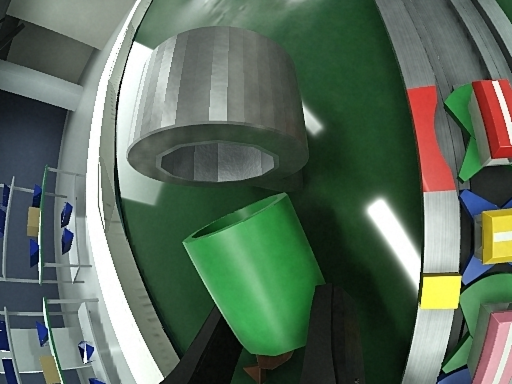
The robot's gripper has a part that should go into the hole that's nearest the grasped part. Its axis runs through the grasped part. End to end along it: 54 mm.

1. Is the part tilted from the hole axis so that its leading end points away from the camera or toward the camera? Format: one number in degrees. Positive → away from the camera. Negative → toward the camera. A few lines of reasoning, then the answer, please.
If it were straight, the part would be seen about 83° from end-on
It's seen about 96° from end-on
Its rear end leans 96 - 83 = 13° away from the camera, so its leading end points toward the camera
=> -13
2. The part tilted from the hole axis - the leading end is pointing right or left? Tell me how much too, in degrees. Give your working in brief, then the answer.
Leading end at [234, 216]
50 mm back along its center line: [282, 313]
If it were straight, that would be at [239, 335]
The difference has a component of 46.9 px right
At about 2.3 px/mm, that's 46.9 / 2.3 = 20.4 mm
Its rear end leans asin(20.4 / 50) = 24° that way, so its leading end points left
=> 24° left
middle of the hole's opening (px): [217, 166]
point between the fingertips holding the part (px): [281, 284]
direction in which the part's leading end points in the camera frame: [-0.42, -0.91, -0.05]
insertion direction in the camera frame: [-0.04, -0.98, 0.22]
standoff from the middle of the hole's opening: 20.8 mm
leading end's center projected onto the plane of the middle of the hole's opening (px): [233, 167]
